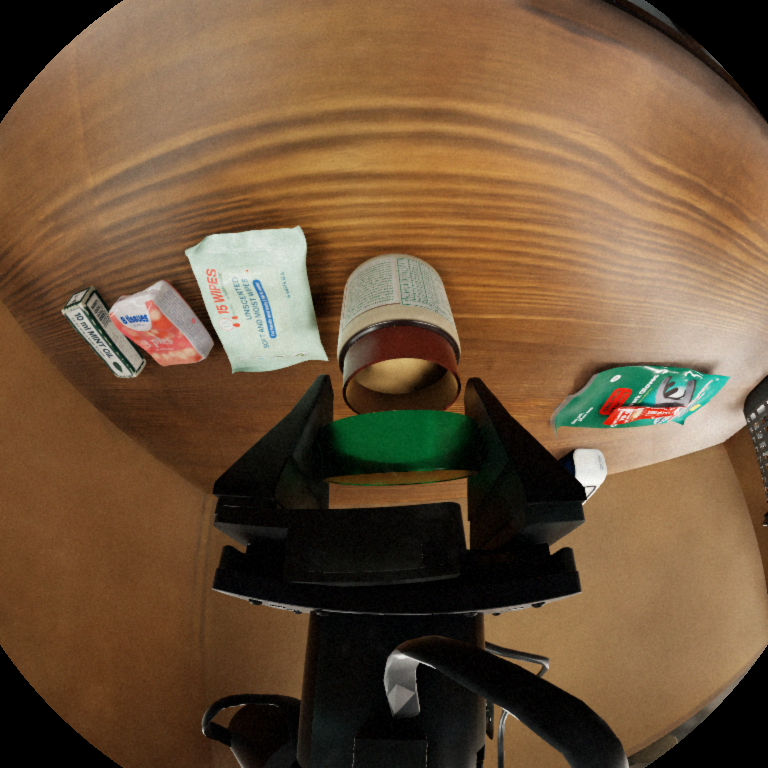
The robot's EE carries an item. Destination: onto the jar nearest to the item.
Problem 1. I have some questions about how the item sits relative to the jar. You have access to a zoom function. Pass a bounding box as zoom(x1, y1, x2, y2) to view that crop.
zoom(240, 310, 490, 560)
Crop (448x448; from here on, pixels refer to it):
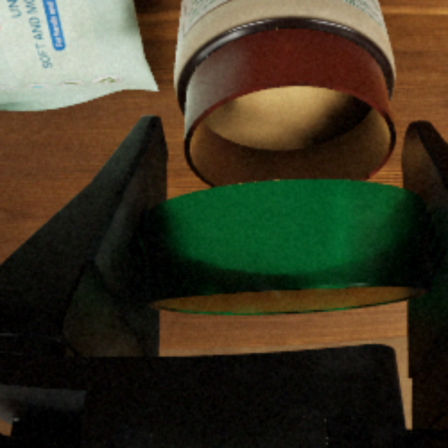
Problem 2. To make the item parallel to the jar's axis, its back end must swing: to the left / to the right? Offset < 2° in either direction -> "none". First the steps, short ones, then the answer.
Leading end at (285, 220)
20 mm back along its center line: (289, 302)
If it were straight, that would be at (290, 298)
The difference has a component of 1.6 px to the left
At about 4.37 px/mm, that's 1.6 / 4.37 = 0.4 mm
Its back end leans asin(0.4 / 20) = 1° that way, so its leading end points to the right
=> none
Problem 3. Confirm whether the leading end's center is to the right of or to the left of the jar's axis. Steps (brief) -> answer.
Leading end at (285, 220), jar at (290, 152)
Gap along the axis ≈ 25.3 mm
Pushed straight on, it lands at (280, 134)
Its miss has a component of 9.3 px to the left
Scale that way ≈ 3.69 px/mm
Offset = 9.3 / 3.69 = 2.5 mm
=> Left
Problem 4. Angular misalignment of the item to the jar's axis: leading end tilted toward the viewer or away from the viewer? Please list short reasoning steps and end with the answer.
If it were straight, the item would be seen about 63° from end-on
It's seen about 77° from end-on
Its back end leans 77 - 63 = 14° away from the viewer, so its leading end points toward the viewer
=> Toward
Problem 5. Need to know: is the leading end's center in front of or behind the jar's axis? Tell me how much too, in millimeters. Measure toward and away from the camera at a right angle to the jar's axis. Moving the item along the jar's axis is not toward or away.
8.6 mm in front
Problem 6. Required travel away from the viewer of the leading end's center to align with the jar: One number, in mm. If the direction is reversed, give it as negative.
8.6
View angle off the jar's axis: 56°
